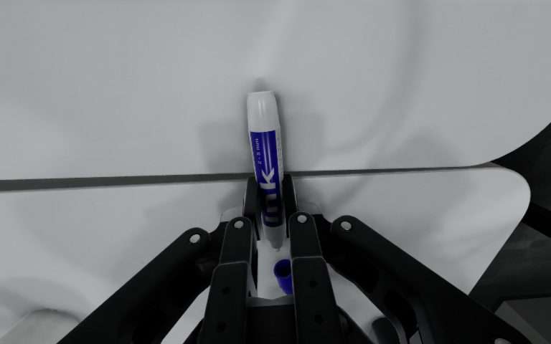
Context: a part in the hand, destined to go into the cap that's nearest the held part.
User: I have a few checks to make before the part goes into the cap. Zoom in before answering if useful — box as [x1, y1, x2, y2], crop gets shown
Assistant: [230, 200, 330, 300]
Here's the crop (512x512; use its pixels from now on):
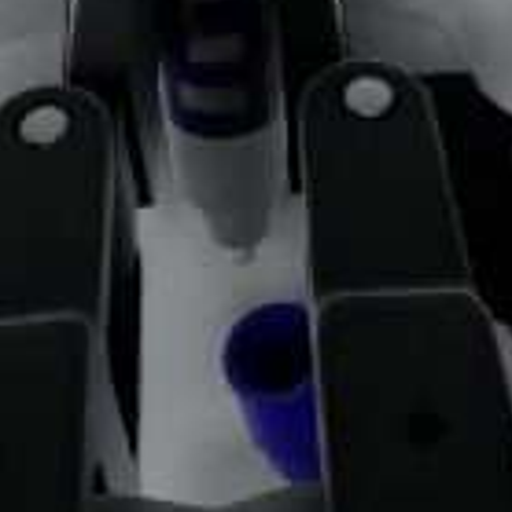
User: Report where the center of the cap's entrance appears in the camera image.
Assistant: [275, 350]
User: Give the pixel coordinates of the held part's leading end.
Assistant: [242, 255]
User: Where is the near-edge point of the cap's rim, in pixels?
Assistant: [289, 389]
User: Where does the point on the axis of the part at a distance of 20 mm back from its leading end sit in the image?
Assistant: [232, 160]
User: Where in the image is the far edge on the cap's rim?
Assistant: [263, 314]
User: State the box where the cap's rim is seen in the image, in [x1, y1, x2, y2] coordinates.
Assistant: [232, 310, 319, 393]
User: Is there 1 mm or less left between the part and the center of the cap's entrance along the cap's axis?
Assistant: No
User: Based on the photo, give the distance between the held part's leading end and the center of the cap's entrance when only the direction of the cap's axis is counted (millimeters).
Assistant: 23.7
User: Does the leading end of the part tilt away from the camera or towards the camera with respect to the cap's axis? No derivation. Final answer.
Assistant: Away
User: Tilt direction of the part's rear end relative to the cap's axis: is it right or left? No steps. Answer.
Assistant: Right
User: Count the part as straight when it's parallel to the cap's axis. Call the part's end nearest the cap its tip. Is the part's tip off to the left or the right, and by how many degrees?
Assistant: The left, 9°
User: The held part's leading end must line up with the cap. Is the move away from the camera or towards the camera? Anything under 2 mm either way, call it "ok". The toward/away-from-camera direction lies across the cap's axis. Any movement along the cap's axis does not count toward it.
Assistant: ok
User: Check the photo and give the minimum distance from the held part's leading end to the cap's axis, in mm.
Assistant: 0.3
